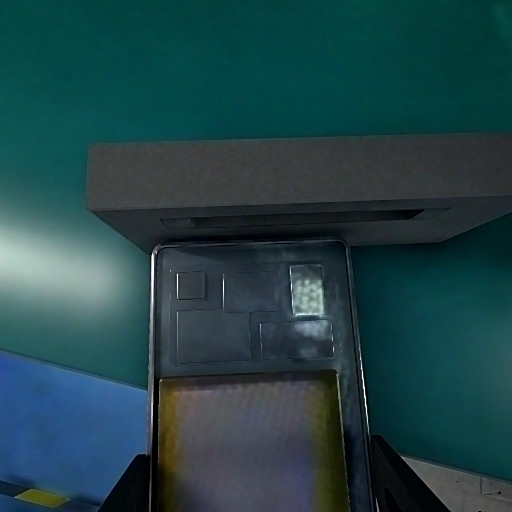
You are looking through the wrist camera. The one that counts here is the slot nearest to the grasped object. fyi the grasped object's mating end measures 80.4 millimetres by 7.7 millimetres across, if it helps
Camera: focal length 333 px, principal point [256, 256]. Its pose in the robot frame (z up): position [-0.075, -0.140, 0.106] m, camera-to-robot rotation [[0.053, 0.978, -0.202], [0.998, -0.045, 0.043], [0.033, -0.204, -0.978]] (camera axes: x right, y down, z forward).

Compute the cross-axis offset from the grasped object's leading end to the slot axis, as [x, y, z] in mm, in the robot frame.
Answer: [0.0, 19.2, 19.3]
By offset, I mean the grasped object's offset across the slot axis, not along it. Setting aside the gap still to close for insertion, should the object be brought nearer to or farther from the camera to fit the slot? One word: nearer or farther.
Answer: nearer
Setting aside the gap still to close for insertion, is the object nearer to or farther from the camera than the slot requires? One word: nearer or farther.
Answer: farther
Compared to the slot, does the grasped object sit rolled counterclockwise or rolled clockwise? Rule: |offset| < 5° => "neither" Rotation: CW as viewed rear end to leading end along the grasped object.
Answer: neither
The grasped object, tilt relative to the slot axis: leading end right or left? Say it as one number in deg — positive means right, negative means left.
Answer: +1
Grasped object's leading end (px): [251, 240]
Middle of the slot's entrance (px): [305, 218]
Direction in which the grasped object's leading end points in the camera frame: [-0.04, -0.98, 0.21]
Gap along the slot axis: 2 mm
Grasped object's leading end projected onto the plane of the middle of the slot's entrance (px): [251, 235]
